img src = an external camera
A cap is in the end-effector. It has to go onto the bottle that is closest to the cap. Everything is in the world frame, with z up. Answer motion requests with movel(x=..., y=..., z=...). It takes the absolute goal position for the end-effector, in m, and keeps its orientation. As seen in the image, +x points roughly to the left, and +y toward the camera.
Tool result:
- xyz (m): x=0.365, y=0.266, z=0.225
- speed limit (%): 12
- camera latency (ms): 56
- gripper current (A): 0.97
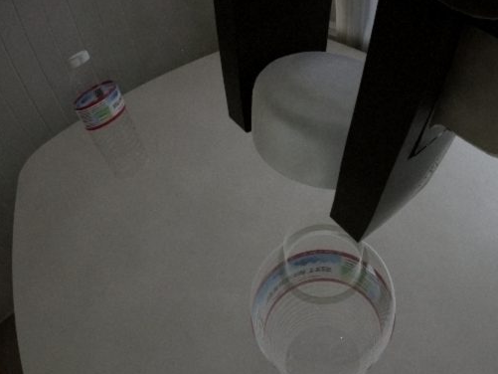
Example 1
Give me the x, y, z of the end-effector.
x=0.365, y=0.266, z=0.225

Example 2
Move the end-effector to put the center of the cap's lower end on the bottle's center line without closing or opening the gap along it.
movel(x=0.366, y=0.268, z=0.225)

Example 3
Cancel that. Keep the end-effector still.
movel(x=0.365, y=0.266, z=0.225)
